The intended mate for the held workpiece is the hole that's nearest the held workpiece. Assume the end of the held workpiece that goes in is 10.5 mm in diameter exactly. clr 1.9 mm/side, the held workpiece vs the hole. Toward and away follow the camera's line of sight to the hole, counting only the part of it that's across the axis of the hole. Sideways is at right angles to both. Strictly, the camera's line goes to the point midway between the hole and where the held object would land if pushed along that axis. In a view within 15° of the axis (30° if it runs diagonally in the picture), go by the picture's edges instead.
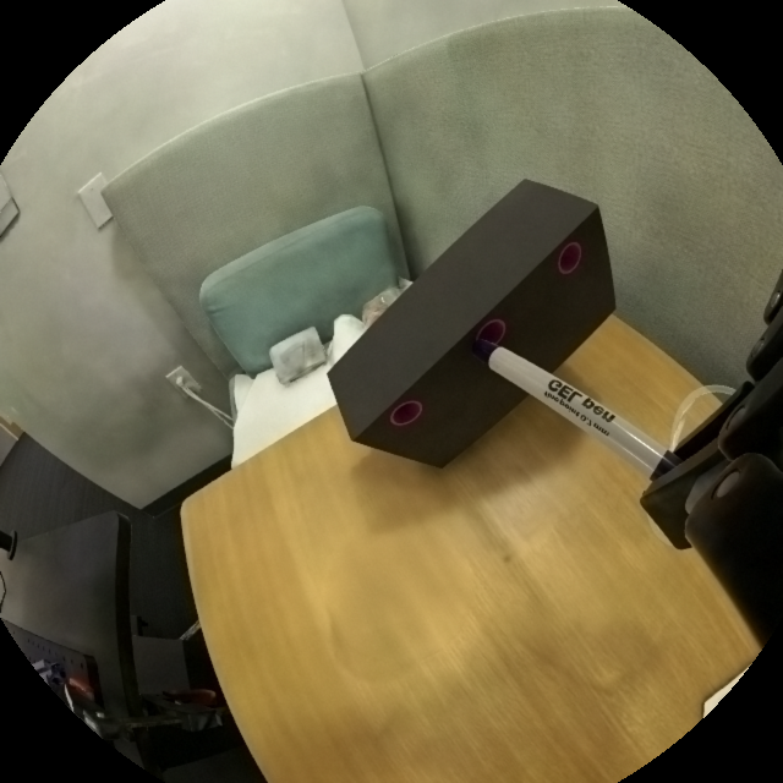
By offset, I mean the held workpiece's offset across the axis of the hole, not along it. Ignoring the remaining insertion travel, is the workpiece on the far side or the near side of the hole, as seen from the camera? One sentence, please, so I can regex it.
It is on the near side.

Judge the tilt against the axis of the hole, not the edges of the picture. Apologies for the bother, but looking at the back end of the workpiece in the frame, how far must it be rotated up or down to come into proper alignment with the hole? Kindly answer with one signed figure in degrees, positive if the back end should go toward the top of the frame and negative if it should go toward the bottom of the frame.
-13°

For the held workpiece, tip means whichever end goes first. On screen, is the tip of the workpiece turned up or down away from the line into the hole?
down

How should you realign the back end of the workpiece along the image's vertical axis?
Tilt it down

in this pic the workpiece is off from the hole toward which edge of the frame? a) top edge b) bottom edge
b

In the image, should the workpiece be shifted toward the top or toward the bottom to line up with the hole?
Toward the top

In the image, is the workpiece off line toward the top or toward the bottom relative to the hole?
Toward the bottom
